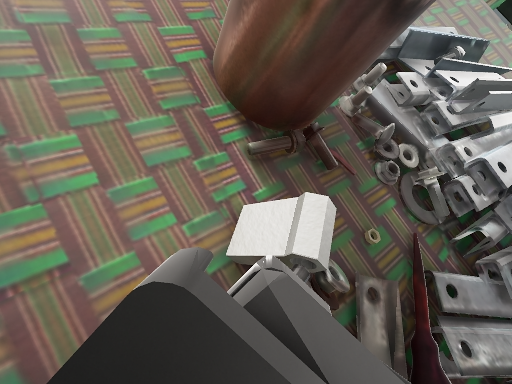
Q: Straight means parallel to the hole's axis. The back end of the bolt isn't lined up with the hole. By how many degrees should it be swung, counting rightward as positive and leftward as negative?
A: +21°
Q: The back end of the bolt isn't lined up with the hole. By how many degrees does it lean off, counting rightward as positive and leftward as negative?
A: -21°
